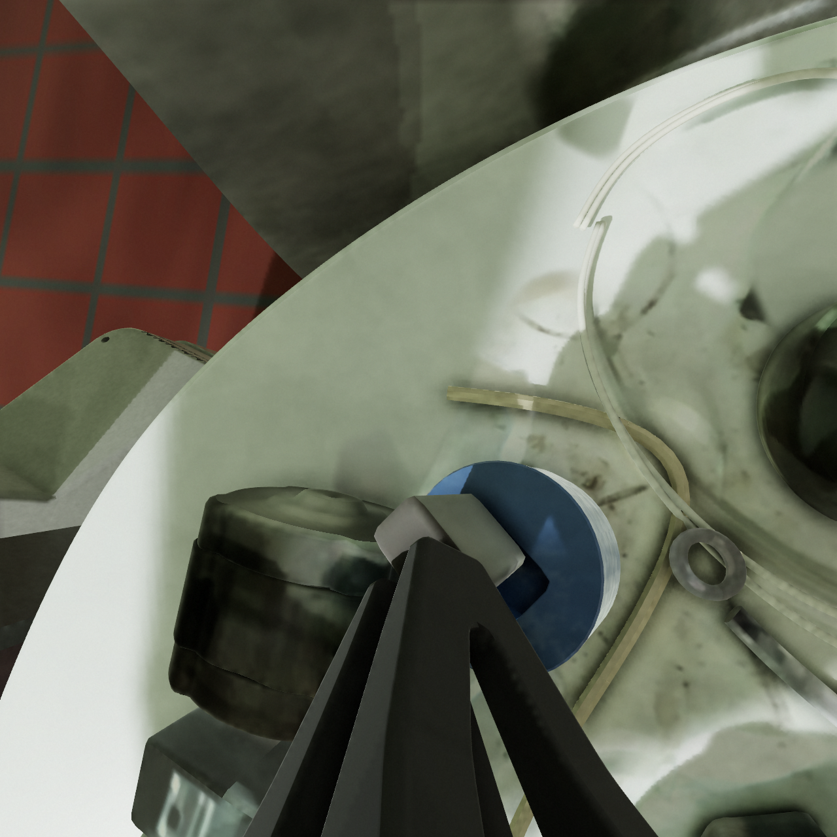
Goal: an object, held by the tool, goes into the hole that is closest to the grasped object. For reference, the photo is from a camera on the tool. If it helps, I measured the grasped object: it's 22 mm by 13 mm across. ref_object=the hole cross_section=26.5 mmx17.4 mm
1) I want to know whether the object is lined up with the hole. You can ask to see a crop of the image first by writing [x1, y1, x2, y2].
[370, 360, 670, 660]
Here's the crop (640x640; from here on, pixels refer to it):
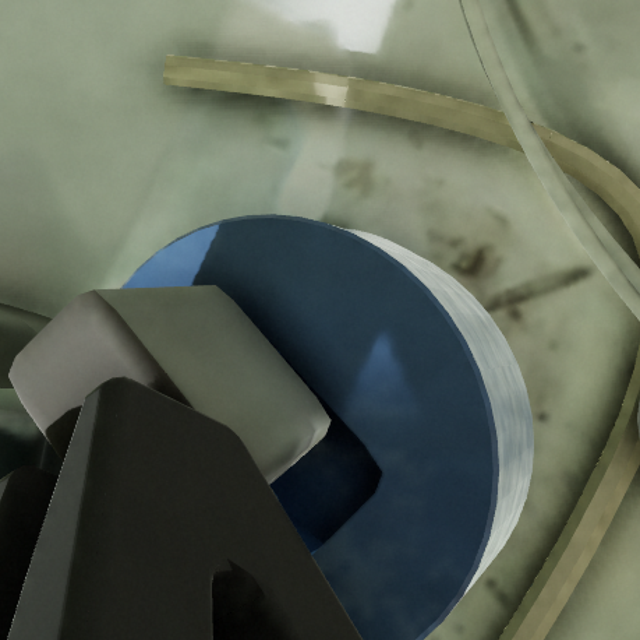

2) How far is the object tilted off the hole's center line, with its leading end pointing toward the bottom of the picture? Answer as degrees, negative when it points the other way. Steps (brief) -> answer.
Leading end at [239, 382]
10 mm back along its center line: [211, 391]
If it were straight, that would be at [204, 385]
The difference has a component of 6.7 px toward the bottom of the picture
At about 9.3 px/mm, that's 6.7 / 9.3 = 0.7 mm
Its back end leans asin(0.7 / 10) = 4° that way, so its leading end points toward the top of the picture
So: -4

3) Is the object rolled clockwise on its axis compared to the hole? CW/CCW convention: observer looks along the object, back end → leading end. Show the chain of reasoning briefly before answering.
Across its leading end, its midline runs from [181, 312] to [301, 457]
Matched to the hole, that would run from [177, 315] to [305, 454]
So it's rolled about 3° clockwise
So: yes

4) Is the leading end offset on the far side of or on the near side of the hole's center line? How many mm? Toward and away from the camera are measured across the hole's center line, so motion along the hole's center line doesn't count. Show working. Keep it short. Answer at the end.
Leading end at [239, 382], hole at [261, 435]
Gap along the axis ≈ 1.9 mm
Pushed straight in, it lands at [244, 381]
Its miss has a component of 5.5 px to the far side
Scale that way ≈ 7.65 px/mm
Offset = 5.5 / 7.65 = 0.7 mm
So: 0.7 mm to the far side

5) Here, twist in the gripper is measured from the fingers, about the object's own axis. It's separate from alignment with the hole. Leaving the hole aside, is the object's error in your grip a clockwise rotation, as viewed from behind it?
No

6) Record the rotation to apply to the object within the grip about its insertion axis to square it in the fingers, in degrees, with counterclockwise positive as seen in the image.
-10°
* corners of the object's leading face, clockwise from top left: [146, 346], [217, 277], [341, 422], [261, 492]
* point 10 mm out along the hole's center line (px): [228, 443]
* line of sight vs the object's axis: 19°
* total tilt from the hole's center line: 6°
